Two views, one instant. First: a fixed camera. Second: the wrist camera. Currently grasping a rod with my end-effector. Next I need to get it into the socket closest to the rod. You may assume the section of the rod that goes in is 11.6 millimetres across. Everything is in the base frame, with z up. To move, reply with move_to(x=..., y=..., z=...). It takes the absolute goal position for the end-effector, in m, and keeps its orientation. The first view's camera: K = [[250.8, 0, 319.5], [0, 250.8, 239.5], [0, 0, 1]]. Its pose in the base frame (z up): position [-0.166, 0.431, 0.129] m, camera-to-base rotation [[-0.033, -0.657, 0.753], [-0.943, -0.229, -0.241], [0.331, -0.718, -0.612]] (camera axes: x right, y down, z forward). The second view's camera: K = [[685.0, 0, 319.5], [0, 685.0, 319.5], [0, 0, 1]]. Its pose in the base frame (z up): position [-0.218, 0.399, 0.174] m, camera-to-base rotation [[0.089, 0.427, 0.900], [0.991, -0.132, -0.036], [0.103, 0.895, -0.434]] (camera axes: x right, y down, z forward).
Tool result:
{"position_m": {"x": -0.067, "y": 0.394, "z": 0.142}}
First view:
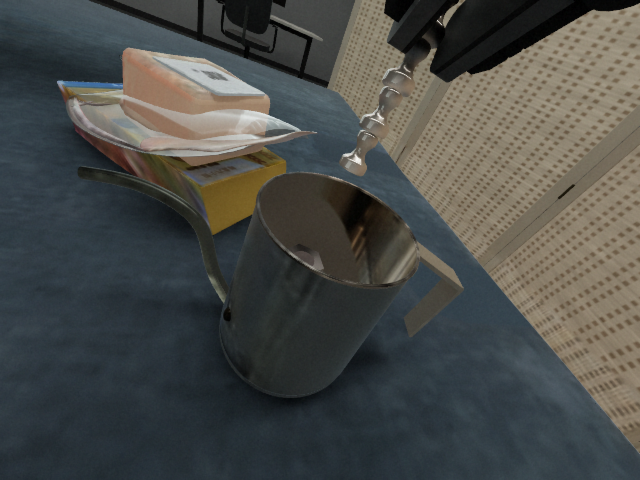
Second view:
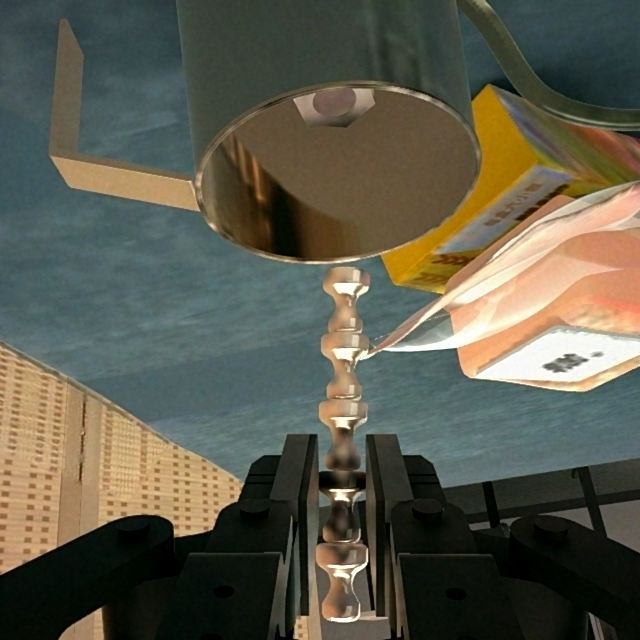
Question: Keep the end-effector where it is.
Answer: move_to(x=-0.067, y=0.394, z=0.142)
